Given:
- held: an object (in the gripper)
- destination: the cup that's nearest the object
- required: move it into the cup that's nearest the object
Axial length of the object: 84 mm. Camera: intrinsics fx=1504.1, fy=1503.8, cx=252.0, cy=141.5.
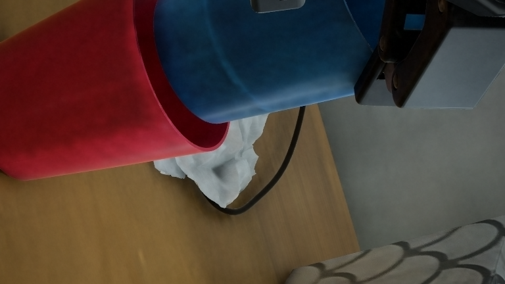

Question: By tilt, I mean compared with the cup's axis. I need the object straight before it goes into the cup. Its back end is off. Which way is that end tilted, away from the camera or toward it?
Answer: Toward the camera.
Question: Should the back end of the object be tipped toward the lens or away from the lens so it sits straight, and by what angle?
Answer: Away from the lens, 6.1°
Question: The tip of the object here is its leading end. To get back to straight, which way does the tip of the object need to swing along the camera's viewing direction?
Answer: Toward the camera
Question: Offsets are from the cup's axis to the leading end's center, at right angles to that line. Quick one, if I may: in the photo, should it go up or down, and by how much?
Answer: Up, 1.0 mm
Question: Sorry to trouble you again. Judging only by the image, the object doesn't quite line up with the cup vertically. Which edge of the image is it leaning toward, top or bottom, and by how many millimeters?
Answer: Bottom, 1.0 mm
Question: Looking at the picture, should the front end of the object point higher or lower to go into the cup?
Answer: higher
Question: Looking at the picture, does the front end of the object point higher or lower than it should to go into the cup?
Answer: lower
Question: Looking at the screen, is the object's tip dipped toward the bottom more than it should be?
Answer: Yes
